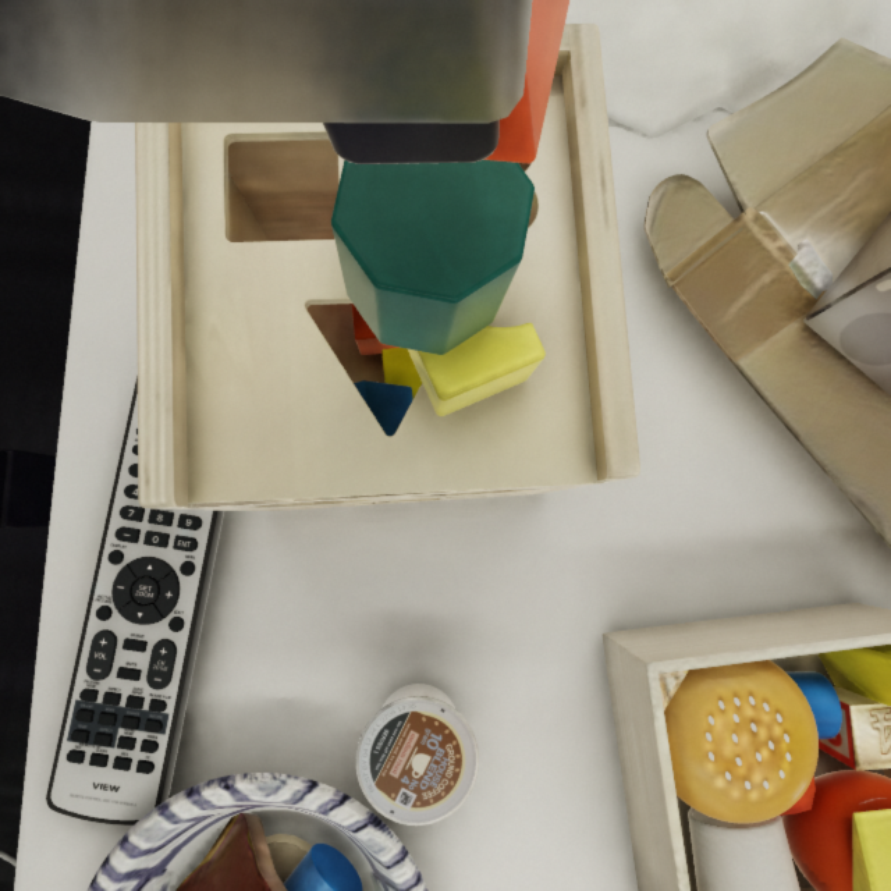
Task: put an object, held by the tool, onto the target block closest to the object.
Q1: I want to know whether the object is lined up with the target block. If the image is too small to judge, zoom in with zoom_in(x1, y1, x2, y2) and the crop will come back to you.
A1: zoom_in(150, 0, 630, 480)
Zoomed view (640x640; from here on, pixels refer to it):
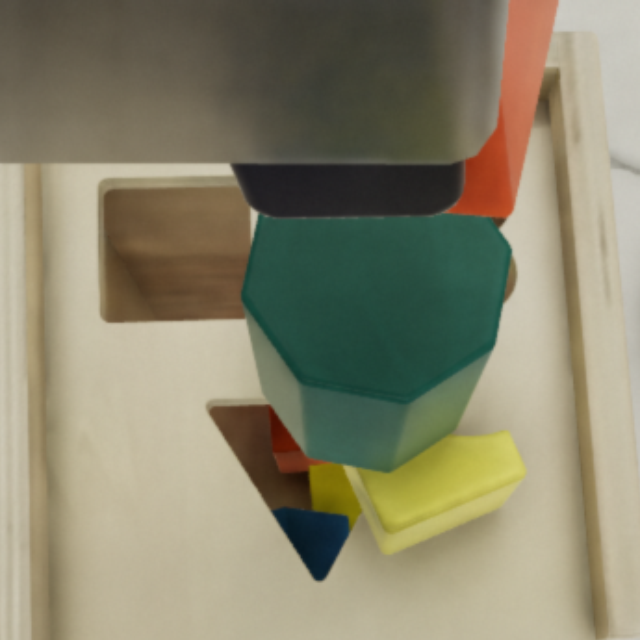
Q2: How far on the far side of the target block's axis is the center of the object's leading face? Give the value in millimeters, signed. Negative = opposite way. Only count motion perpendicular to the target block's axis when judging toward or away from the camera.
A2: 6
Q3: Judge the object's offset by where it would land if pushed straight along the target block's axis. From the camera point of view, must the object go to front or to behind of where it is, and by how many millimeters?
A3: To front, 6 mm
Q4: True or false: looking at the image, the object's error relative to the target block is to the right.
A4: True
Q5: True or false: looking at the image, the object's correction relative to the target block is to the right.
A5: False
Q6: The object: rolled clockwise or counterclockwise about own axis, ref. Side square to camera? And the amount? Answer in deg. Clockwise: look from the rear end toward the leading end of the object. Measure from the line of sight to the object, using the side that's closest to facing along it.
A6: Clockwise, 25.2°
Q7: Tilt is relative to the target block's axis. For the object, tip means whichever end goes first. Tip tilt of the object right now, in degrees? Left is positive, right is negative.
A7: -13.8°
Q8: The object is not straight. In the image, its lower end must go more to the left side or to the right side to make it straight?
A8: left
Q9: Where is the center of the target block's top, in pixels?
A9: (377, 269)
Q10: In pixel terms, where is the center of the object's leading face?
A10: (406, 93)
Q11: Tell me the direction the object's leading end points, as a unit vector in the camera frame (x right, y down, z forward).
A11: [0.20, 0.14, 0.97]
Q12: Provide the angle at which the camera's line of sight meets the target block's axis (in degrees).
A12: 27.4°
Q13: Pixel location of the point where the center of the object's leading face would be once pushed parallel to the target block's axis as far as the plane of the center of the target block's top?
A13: (396, 232)
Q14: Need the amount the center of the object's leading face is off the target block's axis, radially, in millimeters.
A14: 6 mm
